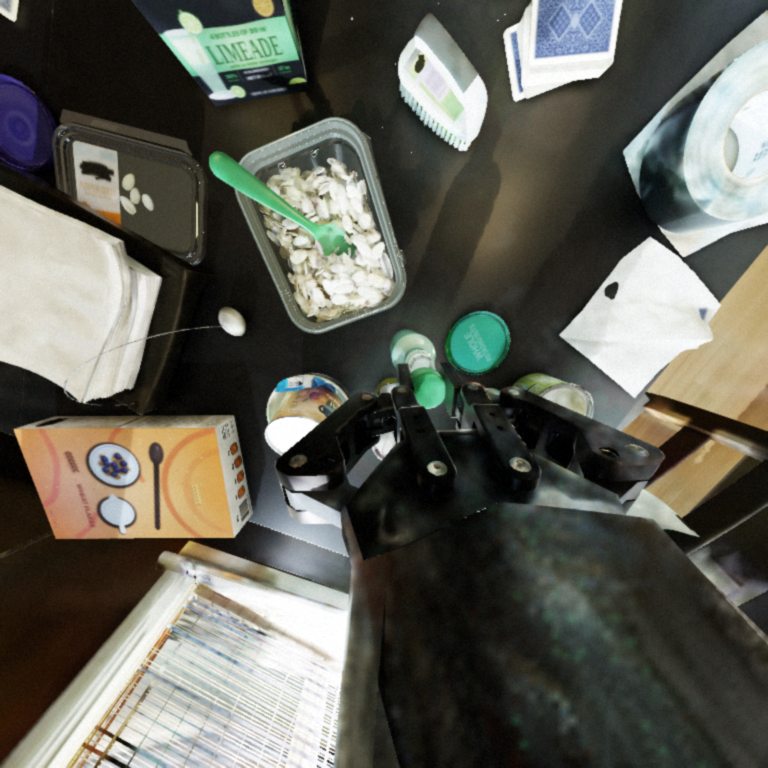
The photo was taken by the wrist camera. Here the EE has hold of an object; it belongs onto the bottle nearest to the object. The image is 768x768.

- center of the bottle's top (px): [423, 369]
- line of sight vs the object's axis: 17°
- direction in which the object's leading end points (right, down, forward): [0.00, -0.25, 0.97]

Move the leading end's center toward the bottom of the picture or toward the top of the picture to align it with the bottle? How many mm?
up, 4.5 mm

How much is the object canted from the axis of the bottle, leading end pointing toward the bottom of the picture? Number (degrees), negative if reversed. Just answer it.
1

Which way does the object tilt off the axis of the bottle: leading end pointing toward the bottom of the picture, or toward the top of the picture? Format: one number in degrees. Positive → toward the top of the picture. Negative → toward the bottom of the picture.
-1
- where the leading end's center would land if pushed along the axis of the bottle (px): [418, 374]

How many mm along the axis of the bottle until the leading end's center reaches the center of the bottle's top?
Unclear at this size: about 20 to 41 mm. A closer look would help.
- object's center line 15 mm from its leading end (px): [426, 389]
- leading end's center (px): [423, 383]
